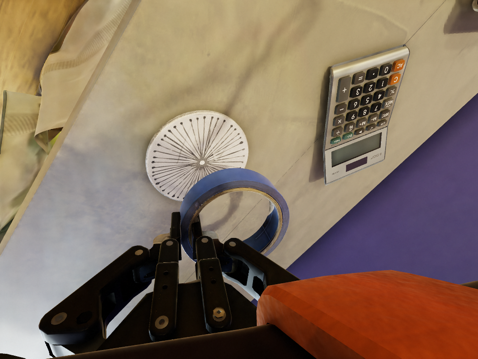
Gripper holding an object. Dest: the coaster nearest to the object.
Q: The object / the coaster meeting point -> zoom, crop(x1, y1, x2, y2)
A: crop(100, 90, 320, 310)
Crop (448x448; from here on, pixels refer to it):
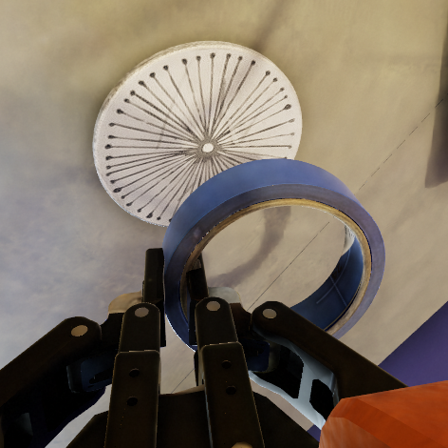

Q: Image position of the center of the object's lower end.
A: (267,249)

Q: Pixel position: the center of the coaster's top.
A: (207,148)

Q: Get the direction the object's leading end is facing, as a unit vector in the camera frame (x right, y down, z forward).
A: [-0.24, -0.44, 0.87]

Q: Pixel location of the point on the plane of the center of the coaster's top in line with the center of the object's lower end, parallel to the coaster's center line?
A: (233,186)

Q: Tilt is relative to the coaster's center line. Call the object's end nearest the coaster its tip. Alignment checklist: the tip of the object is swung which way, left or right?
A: right

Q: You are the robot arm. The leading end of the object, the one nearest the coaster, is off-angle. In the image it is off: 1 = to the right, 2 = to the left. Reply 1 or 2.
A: 1

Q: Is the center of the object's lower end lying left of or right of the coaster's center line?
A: Right

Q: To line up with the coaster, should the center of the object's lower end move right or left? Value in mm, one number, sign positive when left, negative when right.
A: 3.2

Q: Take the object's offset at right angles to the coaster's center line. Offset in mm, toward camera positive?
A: -30.5 mm

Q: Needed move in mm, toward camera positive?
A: 30.5 mm

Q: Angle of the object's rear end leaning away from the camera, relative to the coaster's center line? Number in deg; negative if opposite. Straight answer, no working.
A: -14
